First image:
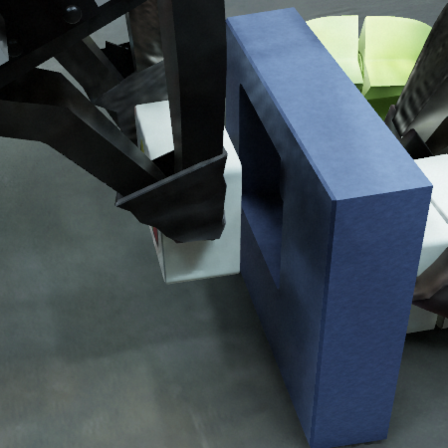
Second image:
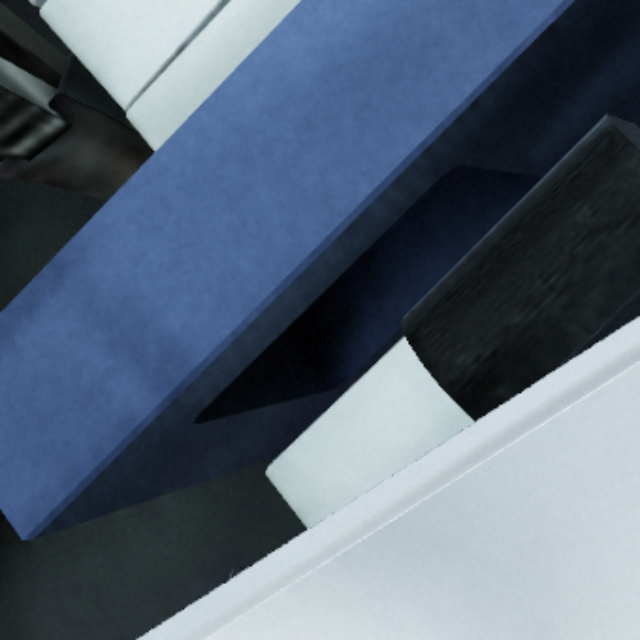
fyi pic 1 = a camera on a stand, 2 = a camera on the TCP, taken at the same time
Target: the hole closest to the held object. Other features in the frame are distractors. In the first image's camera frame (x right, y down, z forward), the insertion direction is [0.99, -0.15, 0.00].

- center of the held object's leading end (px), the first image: (224, 182)
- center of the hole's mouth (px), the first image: (258, 184)
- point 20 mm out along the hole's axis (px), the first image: (188, 195)
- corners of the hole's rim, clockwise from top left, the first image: (239, 80), (285, 163), (279, 292), (238, 200)
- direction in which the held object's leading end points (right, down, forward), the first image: [0.99, -0.14, 0.00]
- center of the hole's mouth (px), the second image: (388, 290)
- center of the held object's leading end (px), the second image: (433, 350)
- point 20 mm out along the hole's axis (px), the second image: (493, 415)
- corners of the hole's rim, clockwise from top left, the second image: (186, 426), (452, 163), (554, 178), (339, 387)
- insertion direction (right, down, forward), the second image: [-0.65, -0.71, 0.27]
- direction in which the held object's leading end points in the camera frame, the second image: [-0.64, -0.71, 0.29]
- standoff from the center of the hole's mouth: 9.9 mm
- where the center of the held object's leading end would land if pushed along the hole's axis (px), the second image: (382, 289)
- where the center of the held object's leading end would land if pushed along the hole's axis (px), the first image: (259, 177)
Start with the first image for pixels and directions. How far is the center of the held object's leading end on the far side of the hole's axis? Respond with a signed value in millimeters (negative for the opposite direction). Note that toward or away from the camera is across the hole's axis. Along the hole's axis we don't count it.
-2.1
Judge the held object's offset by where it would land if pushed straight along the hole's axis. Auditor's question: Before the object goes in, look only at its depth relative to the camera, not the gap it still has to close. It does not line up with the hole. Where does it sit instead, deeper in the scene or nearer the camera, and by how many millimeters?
Nearer the camera, 2.1 mm
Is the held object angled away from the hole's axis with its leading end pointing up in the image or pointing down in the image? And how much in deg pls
1° down
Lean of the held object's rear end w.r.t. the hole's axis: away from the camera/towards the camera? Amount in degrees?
0°
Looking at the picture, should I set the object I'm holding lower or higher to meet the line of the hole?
lower
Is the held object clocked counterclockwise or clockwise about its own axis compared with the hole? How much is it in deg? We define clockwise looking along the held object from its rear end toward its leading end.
1° counterclockwise
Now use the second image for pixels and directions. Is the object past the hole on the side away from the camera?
No
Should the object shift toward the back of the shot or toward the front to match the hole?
Toward the back
